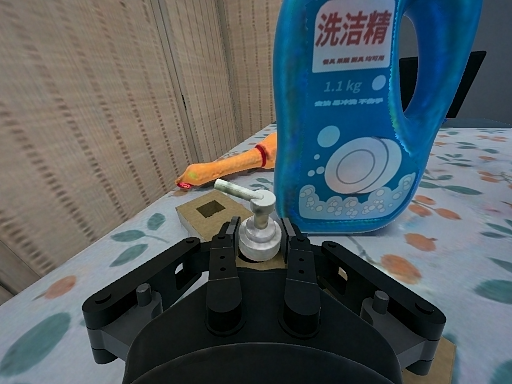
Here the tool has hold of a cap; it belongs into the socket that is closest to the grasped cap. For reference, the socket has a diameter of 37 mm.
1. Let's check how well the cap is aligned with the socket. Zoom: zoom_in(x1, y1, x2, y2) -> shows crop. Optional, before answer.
zoom_in(180, 140, 340, 300)
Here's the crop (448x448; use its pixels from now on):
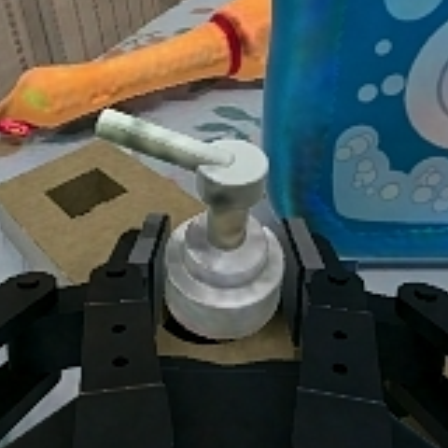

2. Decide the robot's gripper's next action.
Tilt the cap's top 5° left and 8° to the far side, pivoting on its leading end. Move the cap 3.5 mm left. Then slide it straight in.
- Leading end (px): (221, 287)
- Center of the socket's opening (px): (211, 294)
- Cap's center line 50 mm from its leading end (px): (232, 168)
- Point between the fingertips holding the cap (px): (224, 251)
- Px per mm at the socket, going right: 3.1
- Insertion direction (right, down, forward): [0.06, 0.85, 0.52]
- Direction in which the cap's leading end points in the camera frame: [-0.04, 0.78, 0.63]
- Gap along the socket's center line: 3.0 mm
